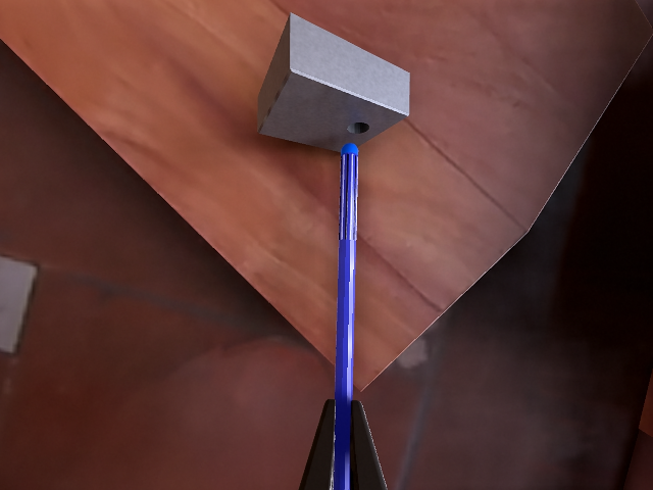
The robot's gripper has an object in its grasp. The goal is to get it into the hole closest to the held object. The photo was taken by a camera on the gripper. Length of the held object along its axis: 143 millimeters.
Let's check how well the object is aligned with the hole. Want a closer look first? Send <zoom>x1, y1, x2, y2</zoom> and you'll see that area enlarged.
<zoom>300, 110, 420, 230</zoom>
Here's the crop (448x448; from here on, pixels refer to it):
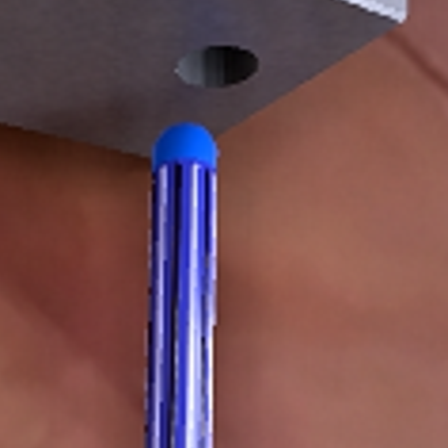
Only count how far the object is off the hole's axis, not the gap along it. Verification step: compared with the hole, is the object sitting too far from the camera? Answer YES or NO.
YES
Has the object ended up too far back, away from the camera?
Yes
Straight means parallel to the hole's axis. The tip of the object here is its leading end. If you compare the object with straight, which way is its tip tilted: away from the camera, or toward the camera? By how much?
Away from the camera, 4 degrees
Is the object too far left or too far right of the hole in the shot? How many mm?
Left, 3.2 mm
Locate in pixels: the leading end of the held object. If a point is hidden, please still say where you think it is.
x=184, y=135
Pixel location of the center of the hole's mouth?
x=217, y=67
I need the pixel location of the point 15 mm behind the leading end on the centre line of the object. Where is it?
x=181, y=276
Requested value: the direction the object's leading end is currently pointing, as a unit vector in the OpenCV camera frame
[0.03, -1.00, 0.07]
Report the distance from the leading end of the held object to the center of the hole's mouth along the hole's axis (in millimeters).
4.6 mm
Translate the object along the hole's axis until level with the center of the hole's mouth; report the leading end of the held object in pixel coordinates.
x=185, y=91
